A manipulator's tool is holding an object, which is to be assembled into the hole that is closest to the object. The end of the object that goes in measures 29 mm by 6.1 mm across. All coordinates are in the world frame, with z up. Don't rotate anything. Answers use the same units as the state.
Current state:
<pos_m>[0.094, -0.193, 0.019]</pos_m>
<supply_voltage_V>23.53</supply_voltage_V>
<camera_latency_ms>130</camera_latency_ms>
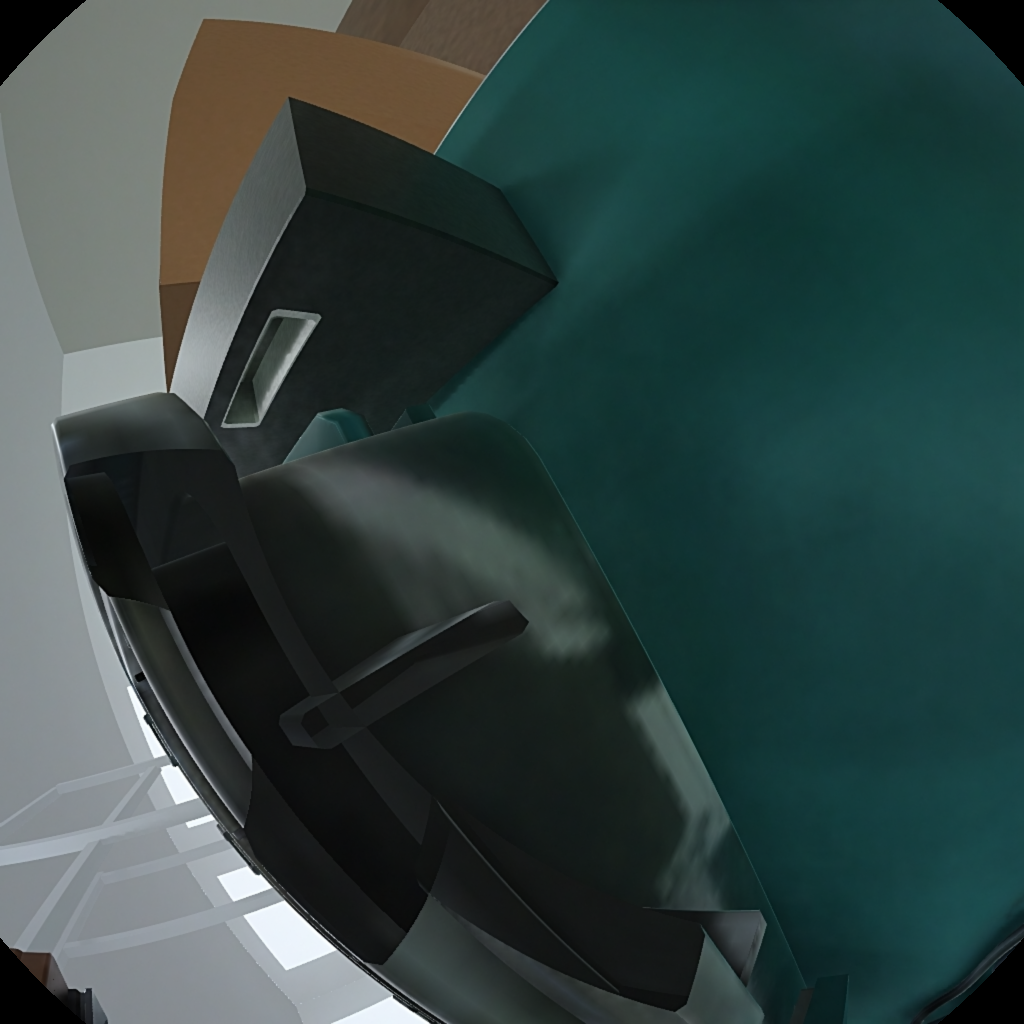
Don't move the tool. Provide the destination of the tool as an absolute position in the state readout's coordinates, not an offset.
[0.094, -0.193, 0.019]
